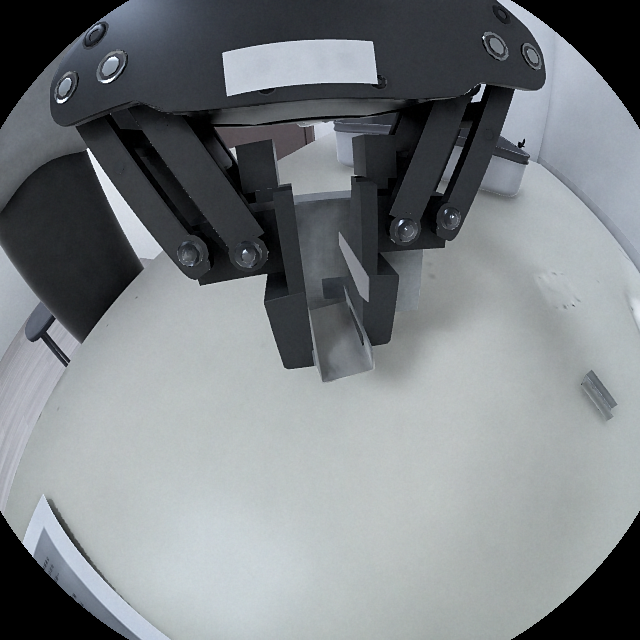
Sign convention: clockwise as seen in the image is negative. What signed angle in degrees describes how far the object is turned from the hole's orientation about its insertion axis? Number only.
7.7
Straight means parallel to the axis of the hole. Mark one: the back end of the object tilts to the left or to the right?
right
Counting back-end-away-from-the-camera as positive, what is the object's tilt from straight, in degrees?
4.1 degrees
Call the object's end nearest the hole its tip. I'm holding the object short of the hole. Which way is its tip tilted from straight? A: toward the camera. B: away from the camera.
A
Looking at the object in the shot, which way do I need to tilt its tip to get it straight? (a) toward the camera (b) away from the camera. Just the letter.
b
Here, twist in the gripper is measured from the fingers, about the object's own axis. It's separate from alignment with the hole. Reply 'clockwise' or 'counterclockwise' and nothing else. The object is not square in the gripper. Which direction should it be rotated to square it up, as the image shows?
clockwise
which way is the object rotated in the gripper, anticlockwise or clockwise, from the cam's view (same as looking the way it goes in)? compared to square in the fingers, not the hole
anticlockwise
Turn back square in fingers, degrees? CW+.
+7.8°
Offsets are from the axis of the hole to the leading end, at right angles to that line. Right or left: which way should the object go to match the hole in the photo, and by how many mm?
Right, 5.9 mm
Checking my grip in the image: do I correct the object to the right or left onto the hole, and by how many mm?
Right, 5.9 mm
